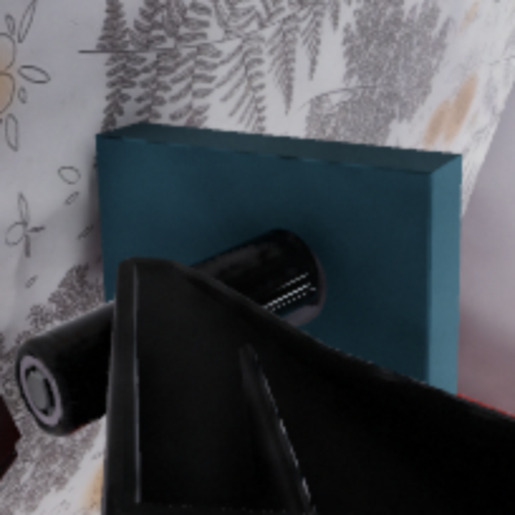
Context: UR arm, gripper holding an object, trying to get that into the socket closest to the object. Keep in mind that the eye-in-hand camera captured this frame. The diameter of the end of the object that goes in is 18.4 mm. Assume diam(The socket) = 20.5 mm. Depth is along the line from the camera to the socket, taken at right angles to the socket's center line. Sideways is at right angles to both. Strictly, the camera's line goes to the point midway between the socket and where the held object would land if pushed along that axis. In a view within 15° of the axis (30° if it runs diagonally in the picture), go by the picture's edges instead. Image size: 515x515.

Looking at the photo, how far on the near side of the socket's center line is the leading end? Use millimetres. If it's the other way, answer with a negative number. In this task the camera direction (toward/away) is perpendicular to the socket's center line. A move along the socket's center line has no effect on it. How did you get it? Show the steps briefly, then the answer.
Leading end at (290, 265), socket at (281, 278)
Gap along the axis ≈ 3.9 mm
Pushed straight in, it lands at (298, 260)
Its miss has a component of 23.8 px to the near side
Scale that way ≈ 3.57 px/mm
Offset = 23.8 / 3.57 = 6.7 mm
Answer: 6.7

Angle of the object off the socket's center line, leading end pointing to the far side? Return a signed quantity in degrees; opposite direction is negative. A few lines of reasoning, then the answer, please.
If it were straight, the object would be seen about 34° from end-on
It's seen about 48° from end-on
Its rear end leans 48 - 34 = 14° to the far side, so its leading end points to the near side
Answer: -14
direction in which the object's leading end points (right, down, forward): [0.75, -0.22, 0.63]
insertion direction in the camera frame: [0.58, -0.17, 0.80]
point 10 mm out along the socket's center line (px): (260, 293)
